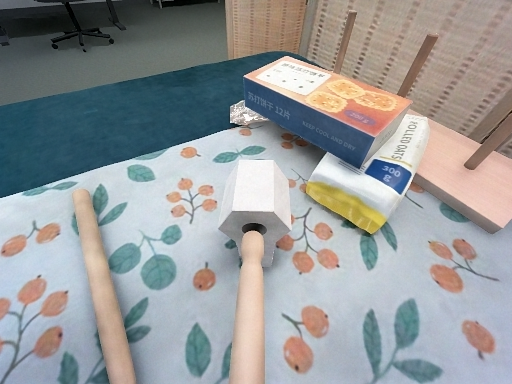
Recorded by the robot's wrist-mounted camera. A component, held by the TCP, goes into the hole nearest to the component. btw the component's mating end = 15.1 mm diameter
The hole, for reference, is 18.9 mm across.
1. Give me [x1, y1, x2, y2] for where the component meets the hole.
[170, 170, 320, 320]
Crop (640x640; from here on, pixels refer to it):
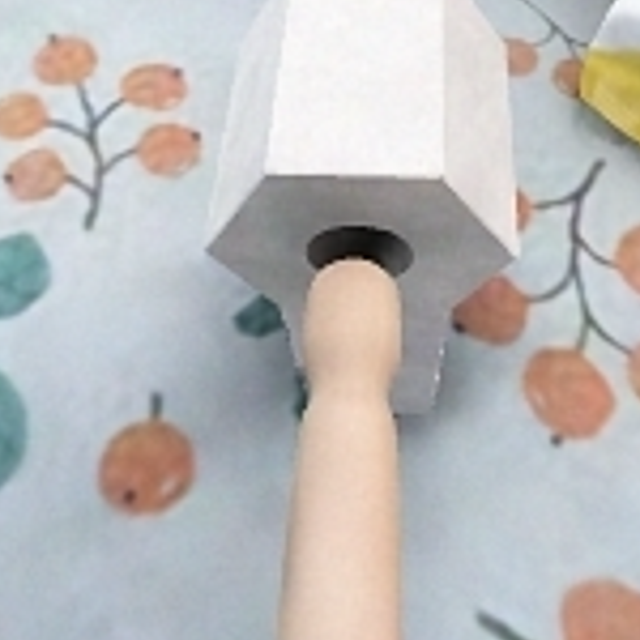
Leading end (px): (354, 264)
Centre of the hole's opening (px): (359, 255)
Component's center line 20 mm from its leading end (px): (349, 381)
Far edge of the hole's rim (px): (357, 282)
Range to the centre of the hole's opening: 17.0 cm
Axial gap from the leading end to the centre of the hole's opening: 7.7 mm
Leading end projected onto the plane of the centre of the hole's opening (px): (357, 224)

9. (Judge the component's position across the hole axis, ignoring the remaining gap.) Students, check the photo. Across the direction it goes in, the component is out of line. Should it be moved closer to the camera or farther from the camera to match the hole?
Farther

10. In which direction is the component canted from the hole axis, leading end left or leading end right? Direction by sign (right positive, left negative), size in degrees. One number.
-1
